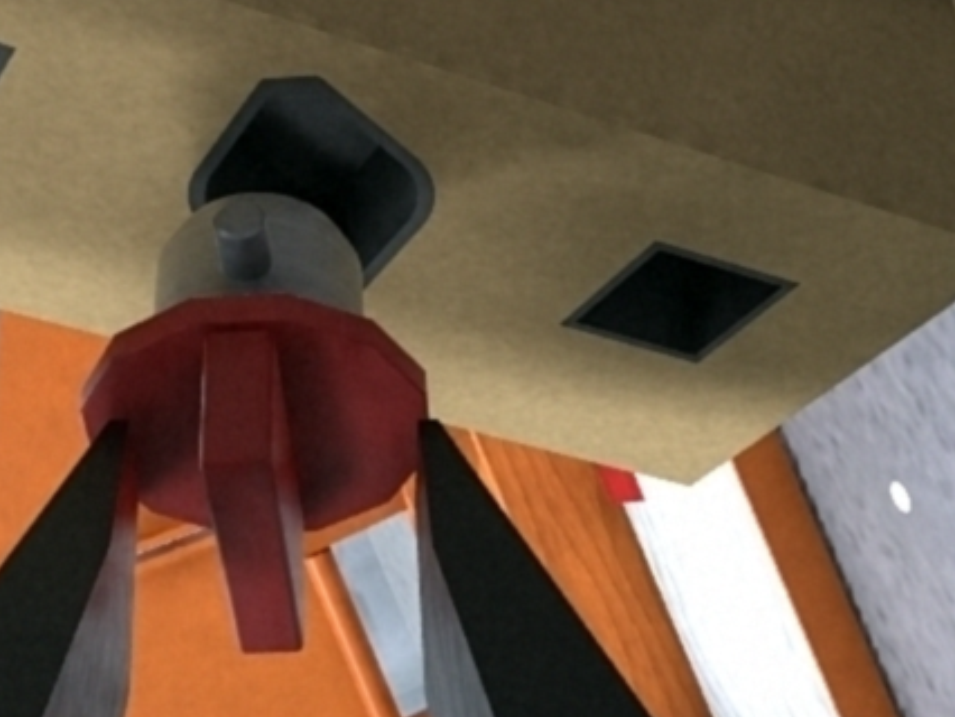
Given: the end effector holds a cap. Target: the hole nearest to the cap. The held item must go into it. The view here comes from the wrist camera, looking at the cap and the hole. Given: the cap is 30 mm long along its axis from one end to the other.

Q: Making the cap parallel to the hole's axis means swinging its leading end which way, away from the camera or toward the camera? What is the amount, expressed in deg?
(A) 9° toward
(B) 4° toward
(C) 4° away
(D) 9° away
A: A
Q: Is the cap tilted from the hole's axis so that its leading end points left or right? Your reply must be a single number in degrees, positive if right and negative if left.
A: +1
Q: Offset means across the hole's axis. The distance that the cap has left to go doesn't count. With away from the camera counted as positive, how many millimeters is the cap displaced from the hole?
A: -1.7 mm
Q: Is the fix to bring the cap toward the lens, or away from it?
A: Away from the lens, 1.7 mm.
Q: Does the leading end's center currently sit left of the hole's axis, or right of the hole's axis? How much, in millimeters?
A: 4.4 mm left
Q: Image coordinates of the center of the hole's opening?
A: (310, 198)
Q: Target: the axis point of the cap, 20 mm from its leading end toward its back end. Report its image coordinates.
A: (256, 445)
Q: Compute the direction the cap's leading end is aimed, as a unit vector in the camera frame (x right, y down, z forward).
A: [0.05, -0.66, 0.75]
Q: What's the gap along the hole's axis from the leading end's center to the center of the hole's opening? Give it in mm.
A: 6.5 mm
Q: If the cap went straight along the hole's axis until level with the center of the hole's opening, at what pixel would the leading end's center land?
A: (259, 186)
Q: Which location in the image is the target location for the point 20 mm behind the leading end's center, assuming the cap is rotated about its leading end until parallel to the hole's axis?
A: (259, 467)
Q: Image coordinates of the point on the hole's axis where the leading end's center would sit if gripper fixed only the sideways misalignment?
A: (312, 261)
